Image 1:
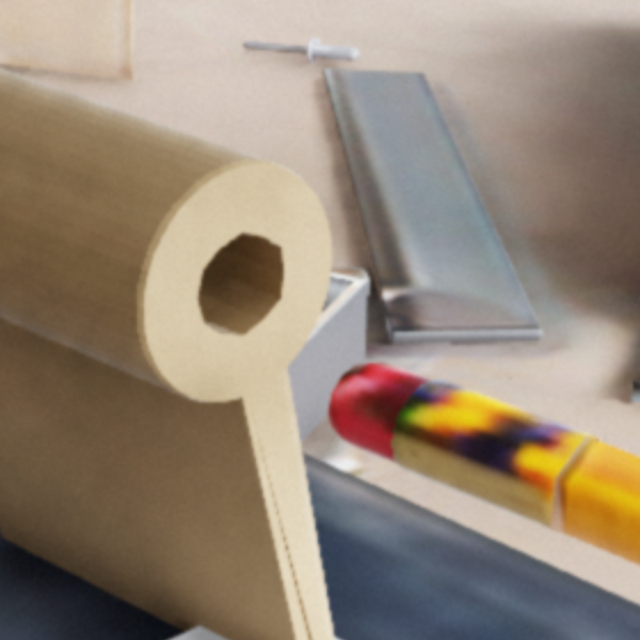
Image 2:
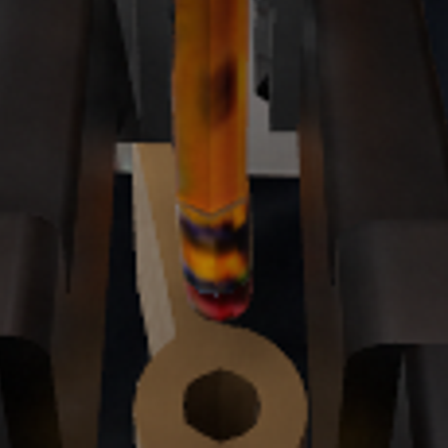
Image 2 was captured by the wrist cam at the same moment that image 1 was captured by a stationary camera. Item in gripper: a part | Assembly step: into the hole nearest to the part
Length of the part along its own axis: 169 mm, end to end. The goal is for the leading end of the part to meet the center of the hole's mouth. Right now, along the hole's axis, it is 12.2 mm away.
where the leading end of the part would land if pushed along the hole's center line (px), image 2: (218, 355)
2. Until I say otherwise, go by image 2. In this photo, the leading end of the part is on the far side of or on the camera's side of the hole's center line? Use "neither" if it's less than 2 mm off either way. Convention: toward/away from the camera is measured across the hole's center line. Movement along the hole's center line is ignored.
far side
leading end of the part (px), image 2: (218, 300)
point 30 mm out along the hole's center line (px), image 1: (525, 394)
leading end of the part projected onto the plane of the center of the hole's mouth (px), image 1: (246, 353)
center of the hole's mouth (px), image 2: (221, 404)
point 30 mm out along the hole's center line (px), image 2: (223, 264)
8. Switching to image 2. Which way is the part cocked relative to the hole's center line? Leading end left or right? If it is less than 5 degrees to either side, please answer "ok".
ok
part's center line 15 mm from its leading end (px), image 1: (498, 455)
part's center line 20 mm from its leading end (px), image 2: (215, 200)
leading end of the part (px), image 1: (353, 397)
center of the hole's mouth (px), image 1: (243, 284)
